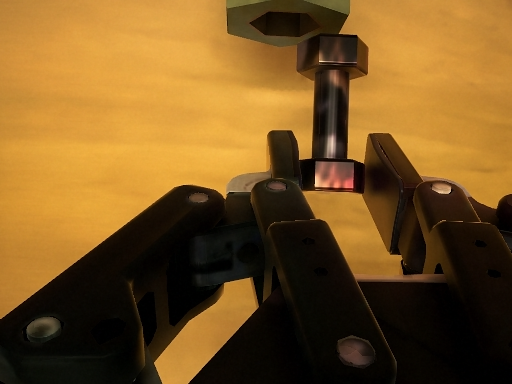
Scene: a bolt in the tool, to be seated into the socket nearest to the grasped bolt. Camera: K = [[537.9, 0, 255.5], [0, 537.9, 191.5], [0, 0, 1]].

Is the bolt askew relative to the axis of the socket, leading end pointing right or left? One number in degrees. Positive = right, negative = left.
0

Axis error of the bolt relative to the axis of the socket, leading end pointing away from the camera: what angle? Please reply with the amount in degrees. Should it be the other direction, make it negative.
-1

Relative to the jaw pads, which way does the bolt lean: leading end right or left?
Right

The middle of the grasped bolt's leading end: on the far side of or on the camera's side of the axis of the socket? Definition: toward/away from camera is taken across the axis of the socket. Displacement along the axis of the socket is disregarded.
Camera's side

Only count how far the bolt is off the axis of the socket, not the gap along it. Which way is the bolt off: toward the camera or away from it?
Toward the camera, 3 mm.

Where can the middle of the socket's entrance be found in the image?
[285, 24]

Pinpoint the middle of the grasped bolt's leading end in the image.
[333, 41]

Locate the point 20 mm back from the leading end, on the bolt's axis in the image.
[331, 104]

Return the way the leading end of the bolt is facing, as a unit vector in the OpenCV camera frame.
[0.04, -1.00, 0.05]

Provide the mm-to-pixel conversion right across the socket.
3.1

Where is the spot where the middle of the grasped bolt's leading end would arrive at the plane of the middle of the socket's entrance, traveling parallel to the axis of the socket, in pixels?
[333, 21]

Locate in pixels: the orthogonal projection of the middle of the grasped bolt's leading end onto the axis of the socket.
[284, 44]

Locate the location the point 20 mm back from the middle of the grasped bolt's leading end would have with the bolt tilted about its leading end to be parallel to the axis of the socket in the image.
[331, 103]
